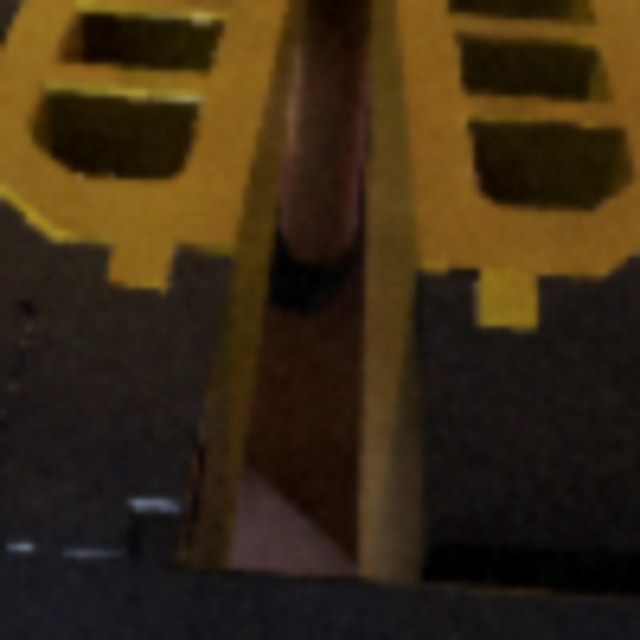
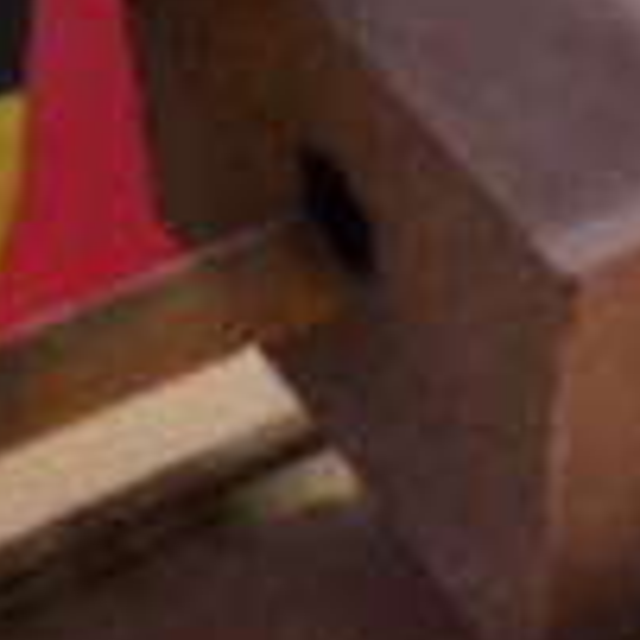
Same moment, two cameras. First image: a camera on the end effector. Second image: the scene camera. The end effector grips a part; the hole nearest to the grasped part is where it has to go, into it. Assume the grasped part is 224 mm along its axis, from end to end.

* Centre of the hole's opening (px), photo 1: [293, 268]
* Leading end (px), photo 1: [317, 234]
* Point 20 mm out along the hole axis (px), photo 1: [307, 137]
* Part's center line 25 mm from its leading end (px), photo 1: [332, 65]
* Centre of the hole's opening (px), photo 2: [337, 213]
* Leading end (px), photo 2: [319, 260]
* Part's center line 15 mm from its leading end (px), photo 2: [120, 344]
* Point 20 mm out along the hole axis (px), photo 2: [63, 325]
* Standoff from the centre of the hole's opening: 1.7 mm
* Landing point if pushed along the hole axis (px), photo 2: [341, 251]
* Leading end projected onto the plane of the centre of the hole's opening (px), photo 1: [315, 244]
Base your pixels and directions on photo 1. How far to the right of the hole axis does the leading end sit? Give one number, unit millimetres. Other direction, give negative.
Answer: 2.0
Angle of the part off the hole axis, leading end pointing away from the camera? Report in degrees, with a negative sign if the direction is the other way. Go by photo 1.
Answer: 0
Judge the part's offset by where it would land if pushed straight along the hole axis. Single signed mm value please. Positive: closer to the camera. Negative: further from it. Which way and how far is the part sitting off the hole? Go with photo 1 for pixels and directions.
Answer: -3.1
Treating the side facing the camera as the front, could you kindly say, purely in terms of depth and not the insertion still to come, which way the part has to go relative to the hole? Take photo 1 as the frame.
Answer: Toward the front
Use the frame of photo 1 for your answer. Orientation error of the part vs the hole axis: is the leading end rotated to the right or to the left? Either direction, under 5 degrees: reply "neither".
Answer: neither
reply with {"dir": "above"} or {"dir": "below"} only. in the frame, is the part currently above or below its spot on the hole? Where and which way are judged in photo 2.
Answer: {"dir": "below"}
